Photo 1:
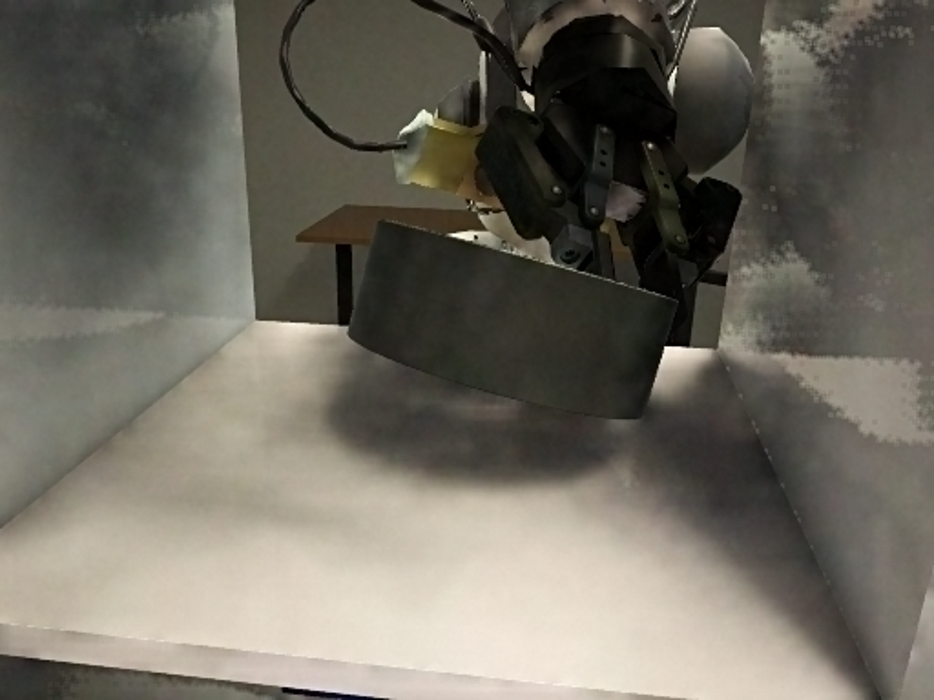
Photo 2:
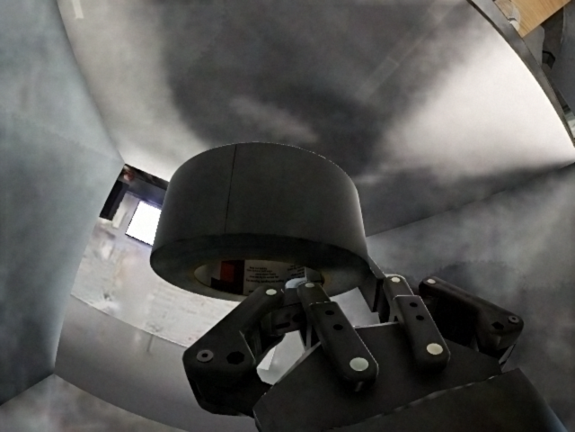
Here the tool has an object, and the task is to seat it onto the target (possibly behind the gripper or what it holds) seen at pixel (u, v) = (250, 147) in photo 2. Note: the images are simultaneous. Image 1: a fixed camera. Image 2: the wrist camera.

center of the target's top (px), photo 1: (441, 436)
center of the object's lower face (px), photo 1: (494, 371)
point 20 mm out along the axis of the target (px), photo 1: (442, 395)
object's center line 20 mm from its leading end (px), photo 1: (507, 326)
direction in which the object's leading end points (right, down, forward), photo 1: [-0.26, 0.96, 0.10]
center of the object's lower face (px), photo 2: (261, 211)
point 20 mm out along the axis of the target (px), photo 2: (240, 172)
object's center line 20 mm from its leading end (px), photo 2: (260, 238)
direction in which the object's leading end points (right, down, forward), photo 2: [0.00, -0.86, 0.51]
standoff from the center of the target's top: 36.7 mm
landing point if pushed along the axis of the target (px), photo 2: (278, 166)
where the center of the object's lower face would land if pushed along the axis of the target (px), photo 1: (492, 449)
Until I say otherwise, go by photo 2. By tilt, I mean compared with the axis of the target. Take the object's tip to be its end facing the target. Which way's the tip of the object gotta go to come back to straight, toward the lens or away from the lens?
Toward
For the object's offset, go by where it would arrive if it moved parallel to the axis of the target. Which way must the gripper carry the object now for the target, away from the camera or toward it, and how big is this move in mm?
Toward the camera, 10.1 mm.
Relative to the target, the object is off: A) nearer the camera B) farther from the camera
B
